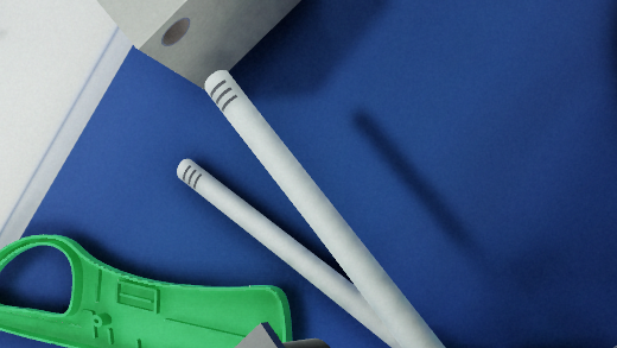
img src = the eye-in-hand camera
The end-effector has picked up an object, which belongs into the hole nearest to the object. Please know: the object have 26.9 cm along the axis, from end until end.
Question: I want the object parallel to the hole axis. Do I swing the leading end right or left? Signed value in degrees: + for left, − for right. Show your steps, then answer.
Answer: Leading end at (214, 78)
50 mm back along its center line: (329, 216)
If it were straight, that would be at (331, 216)
The difference has a component of 1.8 px left
At about 3.92 px/mm, that's 1.8 / 3.92 = 0.5 mm
Its back end leans asin(0.5 / 50) = 1° that way, so its leading end points right
Final answer: 1
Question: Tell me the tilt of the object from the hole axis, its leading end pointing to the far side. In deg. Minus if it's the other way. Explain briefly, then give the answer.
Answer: If it were straight, the object would be seen about 64° from end-on
It's seen about 63° from end-on
Its back end leans 64 - 63 = 1° to the near side, so its leading end points to the far side
Final answer: 1
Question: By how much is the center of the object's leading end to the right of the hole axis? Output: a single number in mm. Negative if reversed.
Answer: -0.2
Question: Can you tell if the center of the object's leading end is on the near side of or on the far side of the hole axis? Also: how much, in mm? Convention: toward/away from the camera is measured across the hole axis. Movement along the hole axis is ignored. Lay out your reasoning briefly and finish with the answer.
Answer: Leading end at (214, 78), hole at (176, 32)
Gap along the axis ≈ 19.5 mm
Pushed straight in, it lands at (171, 27)
Its miss has a component of 6.8 px to the near side
Scale that way ≈ 1.93 px/mm
Offset = 6.8 / 1.93 = 3.5 mm
Final answer: 3.5 mm to the near side
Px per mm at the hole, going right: 3.6
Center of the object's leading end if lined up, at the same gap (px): (218, 82)
